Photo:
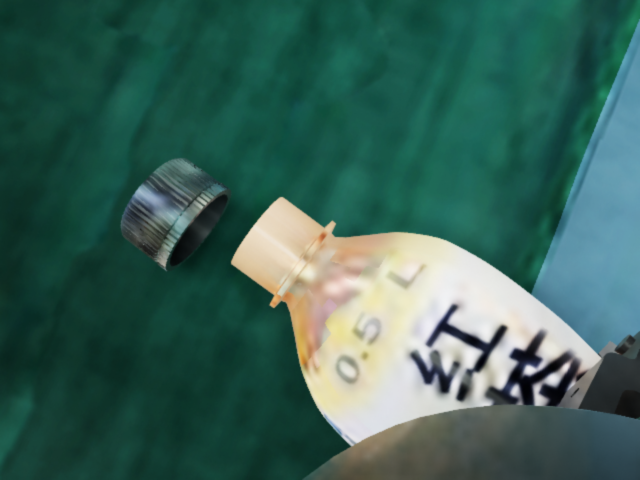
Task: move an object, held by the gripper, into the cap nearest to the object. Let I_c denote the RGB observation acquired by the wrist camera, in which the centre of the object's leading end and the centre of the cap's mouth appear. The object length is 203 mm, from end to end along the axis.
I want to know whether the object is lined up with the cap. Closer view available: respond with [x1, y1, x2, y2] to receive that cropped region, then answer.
[120, 30, 510, 420]
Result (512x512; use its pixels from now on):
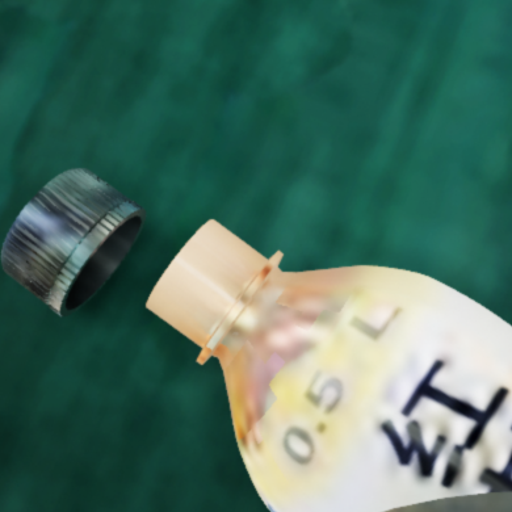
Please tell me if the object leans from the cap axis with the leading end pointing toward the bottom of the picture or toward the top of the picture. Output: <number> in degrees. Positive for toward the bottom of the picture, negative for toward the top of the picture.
0
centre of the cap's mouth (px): x=104, y=262
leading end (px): x=179, y=263
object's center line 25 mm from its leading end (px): x=270, y=328
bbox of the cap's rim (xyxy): [65, 214, 139, 309]
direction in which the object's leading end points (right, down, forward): [-0.81, -0.59, 0.02]
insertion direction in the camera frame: [-0.81, -0.58, 0.02]
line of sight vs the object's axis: 82°
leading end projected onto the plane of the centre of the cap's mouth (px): x=130, y=227
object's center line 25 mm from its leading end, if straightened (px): x=270, y=328
